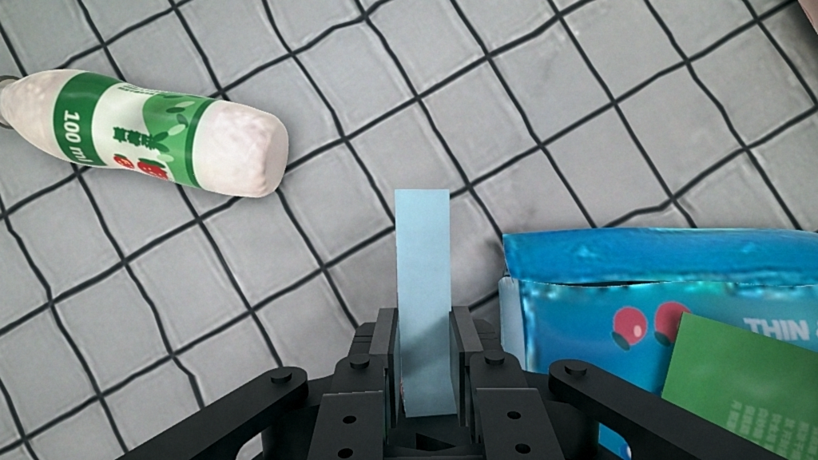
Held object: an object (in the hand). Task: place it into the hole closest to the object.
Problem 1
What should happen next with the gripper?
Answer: Roll the object 6.1 deg clockwise, as seen from its rear end. Move the object 4 mm further from the camera. Then slide it straight in.
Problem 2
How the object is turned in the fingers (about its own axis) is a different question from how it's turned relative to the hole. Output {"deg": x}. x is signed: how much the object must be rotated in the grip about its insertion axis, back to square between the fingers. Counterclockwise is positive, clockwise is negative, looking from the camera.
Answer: {"deg": -5.3}
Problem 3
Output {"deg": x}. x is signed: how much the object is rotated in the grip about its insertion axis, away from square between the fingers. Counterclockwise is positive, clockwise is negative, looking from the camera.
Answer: {"deg": 5.3}
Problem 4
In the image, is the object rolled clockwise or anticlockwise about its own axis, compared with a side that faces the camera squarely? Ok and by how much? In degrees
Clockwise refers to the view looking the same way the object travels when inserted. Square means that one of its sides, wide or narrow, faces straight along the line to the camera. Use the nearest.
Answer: anticlockwise, 6.4 deg
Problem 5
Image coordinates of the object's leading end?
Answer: (427, 402)
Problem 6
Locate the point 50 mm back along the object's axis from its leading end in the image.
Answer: (424, 265)
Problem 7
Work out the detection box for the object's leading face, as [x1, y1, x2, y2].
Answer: [400, 389, 456, 417]
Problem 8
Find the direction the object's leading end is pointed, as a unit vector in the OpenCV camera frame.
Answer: [0.03, 0.98, 0.20]
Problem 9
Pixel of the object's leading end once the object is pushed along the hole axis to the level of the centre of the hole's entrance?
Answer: (427, 406)
